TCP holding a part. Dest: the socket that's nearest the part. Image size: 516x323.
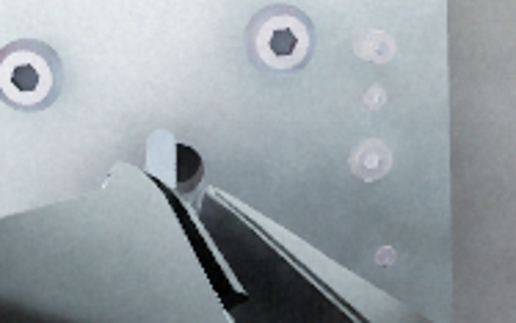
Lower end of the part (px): [161, 139]
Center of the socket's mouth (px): [177, 169]
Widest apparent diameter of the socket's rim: 53 px
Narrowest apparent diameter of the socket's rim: 51 px
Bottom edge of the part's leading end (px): [161, 151]
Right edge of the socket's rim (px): [204, 169]
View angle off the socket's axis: 14 degrees
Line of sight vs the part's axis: 31 degrees
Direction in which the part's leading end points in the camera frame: [-0.02, -0.63, 0.78]
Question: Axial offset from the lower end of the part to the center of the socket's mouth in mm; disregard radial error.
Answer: Can't tell exactly from nearly end-on: roughly 0 to 16 mm. A side view would settle it.
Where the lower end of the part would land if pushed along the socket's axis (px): [160, 130]
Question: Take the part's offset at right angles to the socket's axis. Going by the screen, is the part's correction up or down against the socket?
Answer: The correction is down on the screen.
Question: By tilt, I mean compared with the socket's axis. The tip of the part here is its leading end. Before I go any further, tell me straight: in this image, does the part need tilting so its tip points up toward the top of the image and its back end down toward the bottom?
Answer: No
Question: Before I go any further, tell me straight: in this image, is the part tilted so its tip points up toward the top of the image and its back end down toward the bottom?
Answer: Yes
